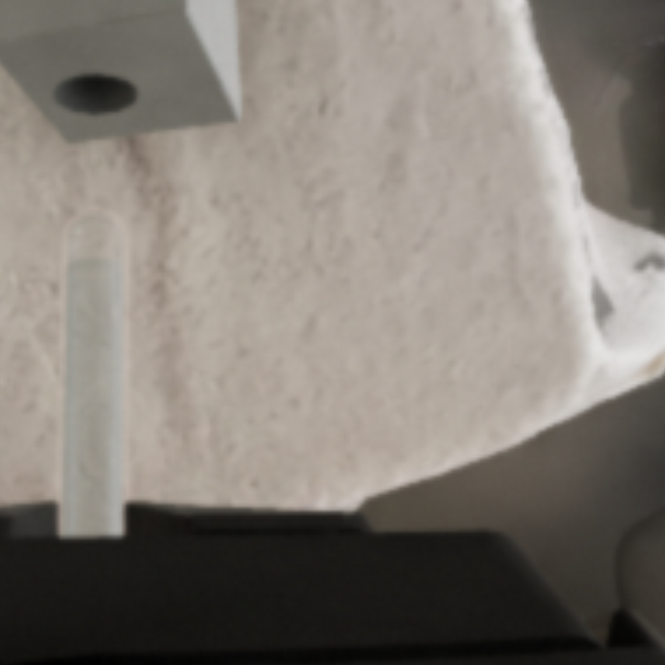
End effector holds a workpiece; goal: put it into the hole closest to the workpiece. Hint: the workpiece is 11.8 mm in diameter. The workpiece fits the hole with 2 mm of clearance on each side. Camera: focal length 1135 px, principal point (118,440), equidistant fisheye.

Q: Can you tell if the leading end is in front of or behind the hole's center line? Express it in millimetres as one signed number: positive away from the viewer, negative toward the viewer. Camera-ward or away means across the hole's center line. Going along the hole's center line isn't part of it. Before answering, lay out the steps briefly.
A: Leading end at (96,211), hole at (95,95)
Gap along the axis ≈ 24.5 mm
Pushed straight in, it lands at (96,89)
Its miss has a component of 5.4 px toward the viewer
Scale that way ≈ 2.53 px/mm
Offset = 5.4 / 2.53 = 2.1 mm
Final answer: -2.1

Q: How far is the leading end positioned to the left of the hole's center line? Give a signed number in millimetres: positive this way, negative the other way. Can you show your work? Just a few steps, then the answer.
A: Leading end at (96,211), hole at (95,95)
Gap along the axis ≈ 24.5 mm
Pushed straight in, it lands at (96,89)
Its miss has a component of 1.2 px to the right
Scale that way ≈ 5.41 px/mm
Offset = 1.2 / 5.41 = 0.2 mm
Final answer: -0.2

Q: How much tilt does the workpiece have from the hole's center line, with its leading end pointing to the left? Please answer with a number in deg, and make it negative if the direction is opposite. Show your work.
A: Leading end at (96,211)
50 mm back along its center line: (92,489)
If it were straight, that would be at (95,492)
The difference has a component of 2.5 px to the left
At about 6.07 px/mm, that's 2.5 / 6.07 = 0.4 mm
Its back end leans asin(0.4 / 50) = 0° that way
Final answer: 0

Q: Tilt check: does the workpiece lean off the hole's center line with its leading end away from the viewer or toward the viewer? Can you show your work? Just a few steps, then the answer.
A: If it were straight, the workpiece would be seen about 68° from end-on
It's seen about 65° from end-on
Its back end leans 68 - 65 = 3° toward the viewer, so its leading end points away from the viewer
Final answer: away

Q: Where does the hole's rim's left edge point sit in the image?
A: (52,95)

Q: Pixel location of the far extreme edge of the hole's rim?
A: (95,114)

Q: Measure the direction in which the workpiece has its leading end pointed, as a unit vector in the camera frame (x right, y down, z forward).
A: [0.01, -0.97, 0.24]
